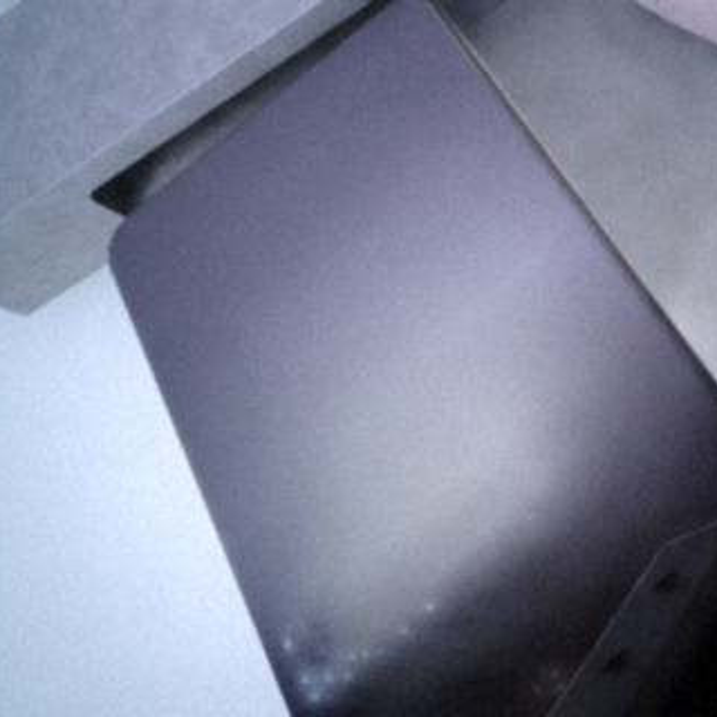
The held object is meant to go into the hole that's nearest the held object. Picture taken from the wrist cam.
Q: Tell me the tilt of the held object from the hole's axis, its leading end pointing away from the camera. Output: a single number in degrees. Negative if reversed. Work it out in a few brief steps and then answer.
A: Leading end at (270, 126)
50 mm back along its center line: (375, 316)
If it were straight, that would be at (351, 347)
The difference has a component of 16.9 px nearer to the camera
At about 2.69 px/mm, that's 16.9 / 2.69 = 6.3 mm
Its tail end leans asin(6.3 / 50) = 7° that way, so its leading end points further from the camera
=> 7

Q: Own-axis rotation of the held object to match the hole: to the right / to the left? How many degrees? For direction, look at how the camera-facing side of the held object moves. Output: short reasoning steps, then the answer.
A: Across its leading end, its midline runs from (130, 240) to (417, 7)
Matched to the hole, that would run from (134, 242) to (414, 4)
So it's rolled about 2° to the right
=> 2° left

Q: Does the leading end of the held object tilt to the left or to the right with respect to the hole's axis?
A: left

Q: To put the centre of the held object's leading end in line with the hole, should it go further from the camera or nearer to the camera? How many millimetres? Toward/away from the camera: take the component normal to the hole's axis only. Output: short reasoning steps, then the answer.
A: Leading end at (270, 126), hole at (263, 106)
Gap along the axis ≈ 8.5 mm
Pushed straight in, it lands at (258, 93)
Its miss has a component of 13.9 px nearer to the camera
Scale that way ≈ 3.42 px/mm
Offset = 13.9 / 3.42 = 4.1 mm
=> 4.1 mm further

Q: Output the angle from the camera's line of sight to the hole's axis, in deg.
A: 50

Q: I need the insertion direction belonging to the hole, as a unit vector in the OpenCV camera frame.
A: [-0.37, -0.84, 0.39]

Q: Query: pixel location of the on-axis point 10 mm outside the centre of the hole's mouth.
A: (277, 145)

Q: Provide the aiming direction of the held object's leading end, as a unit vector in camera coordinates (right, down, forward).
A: [-0.46, -0.74, 0.49]

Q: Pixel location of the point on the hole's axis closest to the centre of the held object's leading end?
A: (275, 139)
